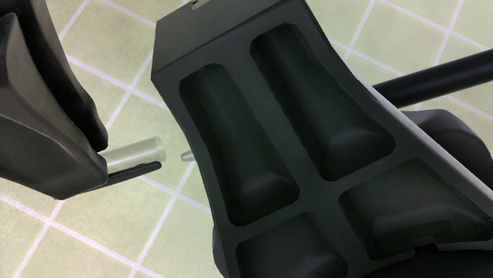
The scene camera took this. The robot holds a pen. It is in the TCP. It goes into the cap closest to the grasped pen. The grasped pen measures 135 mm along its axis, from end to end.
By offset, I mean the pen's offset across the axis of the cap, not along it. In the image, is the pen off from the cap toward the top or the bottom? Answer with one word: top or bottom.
bottom
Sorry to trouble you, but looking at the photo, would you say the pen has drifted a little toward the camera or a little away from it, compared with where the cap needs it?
toward
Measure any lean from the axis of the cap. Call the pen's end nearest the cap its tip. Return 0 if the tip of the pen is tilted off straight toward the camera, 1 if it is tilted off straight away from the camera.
1
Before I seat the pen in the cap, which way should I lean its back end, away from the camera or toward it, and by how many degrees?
Away from the camera, by 19 degrees.
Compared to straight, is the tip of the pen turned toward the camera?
No
